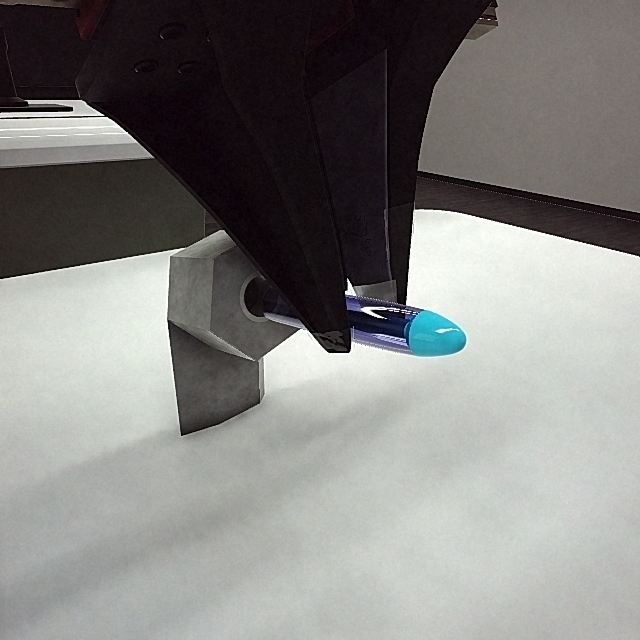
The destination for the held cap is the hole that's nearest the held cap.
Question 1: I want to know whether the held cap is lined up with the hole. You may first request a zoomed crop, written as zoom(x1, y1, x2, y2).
zoom(200, 230, 380, 410)
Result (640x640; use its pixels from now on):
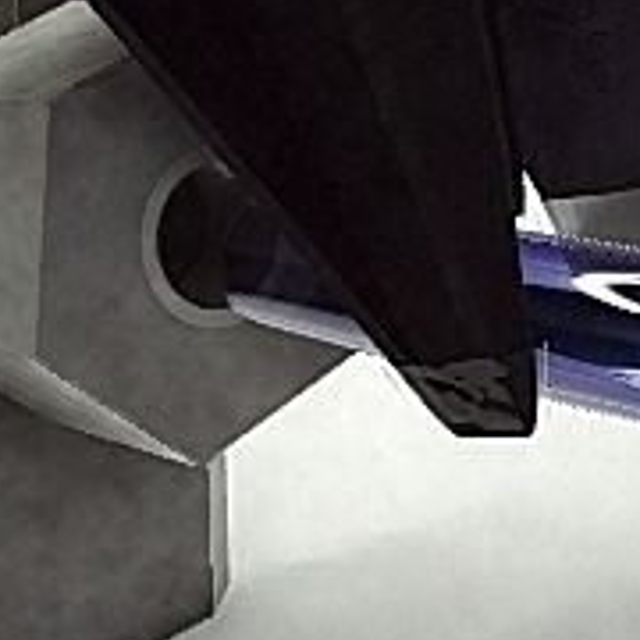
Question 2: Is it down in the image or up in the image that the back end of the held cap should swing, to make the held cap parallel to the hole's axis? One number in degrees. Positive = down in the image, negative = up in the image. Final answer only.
-2
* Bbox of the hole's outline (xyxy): [157, 162, 278, 309]
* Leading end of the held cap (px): [274, 257]
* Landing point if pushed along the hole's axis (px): [251, 254]
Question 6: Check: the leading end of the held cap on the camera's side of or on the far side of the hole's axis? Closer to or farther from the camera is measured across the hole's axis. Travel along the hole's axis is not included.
Far side
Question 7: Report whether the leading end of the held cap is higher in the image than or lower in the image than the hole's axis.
Lower
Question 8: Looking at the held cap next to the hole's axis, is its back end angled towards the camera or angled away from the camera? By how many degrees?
Towards, 1°
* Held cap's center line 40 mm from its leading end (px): [608, 328]
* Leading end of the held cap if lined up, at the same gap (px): [242, 239]
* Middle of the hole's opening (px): [219, 236]
